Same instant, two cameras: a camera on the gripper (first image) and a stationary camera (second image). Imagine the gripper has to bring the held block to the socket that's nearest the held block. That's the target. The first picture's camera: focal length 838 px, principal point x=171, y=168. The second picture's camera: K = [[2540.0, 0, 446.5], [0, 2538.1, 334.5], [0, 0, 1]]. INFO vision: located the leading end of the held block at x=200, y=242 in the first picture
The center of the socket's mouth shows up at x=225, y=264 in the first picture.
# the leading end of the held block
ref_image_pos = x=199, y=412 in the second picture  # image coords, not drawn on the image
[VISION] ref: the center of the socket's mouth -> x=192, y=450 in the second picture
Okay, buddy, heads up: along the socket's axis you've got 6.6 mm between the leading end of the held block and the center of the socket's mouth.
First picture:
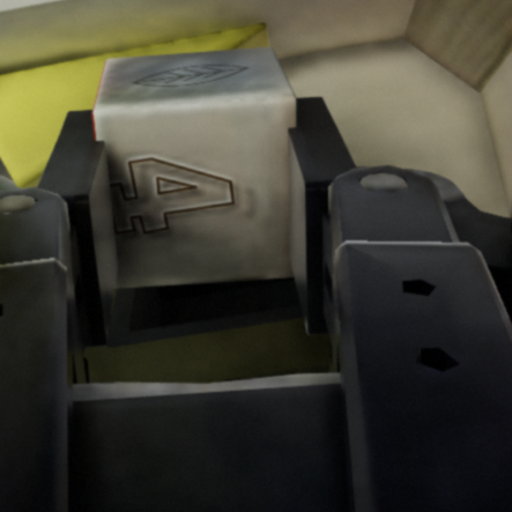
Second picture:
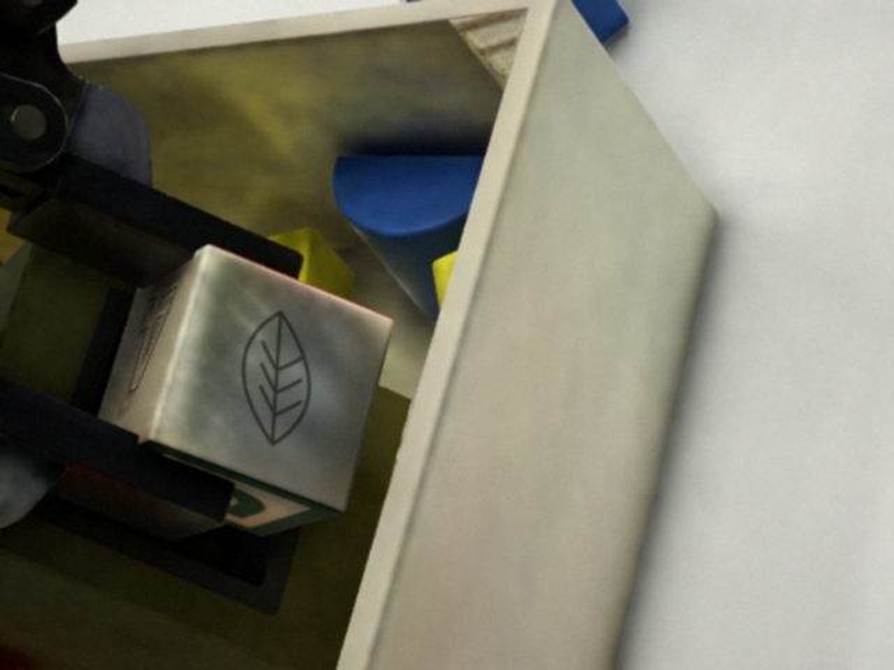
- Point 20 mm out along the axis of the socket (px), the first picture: x=202, y=162
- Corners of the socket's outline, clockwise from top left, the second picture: x=123, y=313, x=314, y=400, x=261, y=588, x=60, y=504
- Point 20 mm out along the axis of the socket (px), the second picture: x=246, y=409
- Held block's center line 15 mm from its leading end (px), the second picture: x=238, y=395
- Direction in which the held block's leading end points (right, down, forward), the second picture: [-0.46, 0.19, 0.87]
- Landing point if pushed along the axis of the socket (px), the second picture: x=181, y=425
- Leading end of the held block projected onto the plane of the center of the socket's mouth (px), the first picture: x=208, y=274

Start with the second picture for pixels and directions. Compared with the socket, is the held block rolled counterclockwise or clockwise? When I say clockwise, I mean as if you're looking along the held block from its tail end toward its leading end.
Counterclockwise

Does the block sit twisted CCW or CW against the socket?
It sits twisted 3.8° CCW.

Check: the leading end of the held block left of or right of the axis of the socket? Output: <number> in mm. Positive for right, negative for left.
-2

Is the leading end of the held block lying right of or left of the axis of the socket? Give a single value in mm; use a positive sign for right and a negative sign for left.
-2

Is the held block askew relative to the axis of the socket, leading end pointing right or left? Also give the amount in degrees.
0.5° right

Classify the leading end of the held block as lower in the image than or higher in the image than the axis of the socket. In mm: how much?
4 mm higher

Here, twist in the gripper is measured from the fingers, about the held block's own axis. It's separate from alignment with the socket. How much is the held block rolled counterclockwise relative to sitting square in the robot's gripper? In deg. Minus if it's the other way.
1.3

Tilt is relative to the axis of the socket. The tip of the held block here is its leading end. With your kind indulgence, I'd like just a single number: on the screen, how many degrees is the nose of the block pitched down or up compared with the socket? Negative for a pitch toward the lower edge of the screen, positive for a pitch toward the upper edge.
+8.9°
